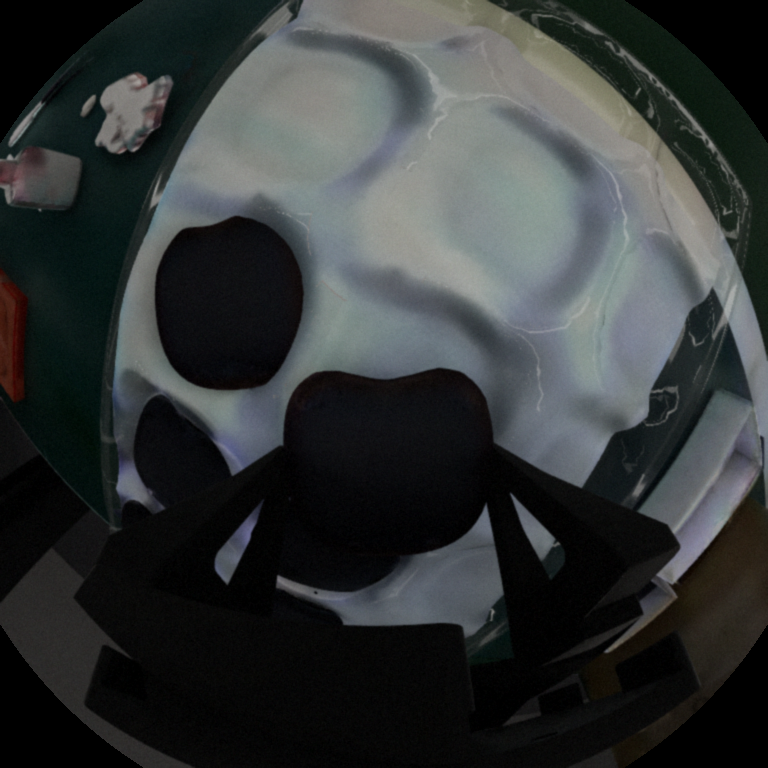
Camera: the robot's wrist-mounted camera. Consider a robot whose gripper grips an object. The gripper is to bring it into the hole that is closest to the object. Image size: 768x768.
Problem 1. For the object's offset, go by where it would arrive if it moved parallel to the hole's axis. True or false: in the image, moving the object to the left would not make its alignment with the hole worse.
False

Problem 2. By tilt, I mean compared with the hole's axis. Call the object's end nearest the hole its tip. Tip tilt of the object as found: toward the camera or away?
As found, the tip is tilted 9° away from the camera.

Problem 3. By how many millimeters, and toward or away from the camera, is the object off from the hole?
9 mm away from the camera.

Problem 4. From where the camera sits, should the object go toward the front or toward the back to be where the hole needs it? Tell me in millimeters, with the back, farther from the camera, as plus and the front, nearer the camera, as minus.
-9 mm

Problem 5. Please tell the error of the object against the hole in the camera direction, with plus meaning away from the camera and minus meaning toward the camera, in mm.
+9 mm
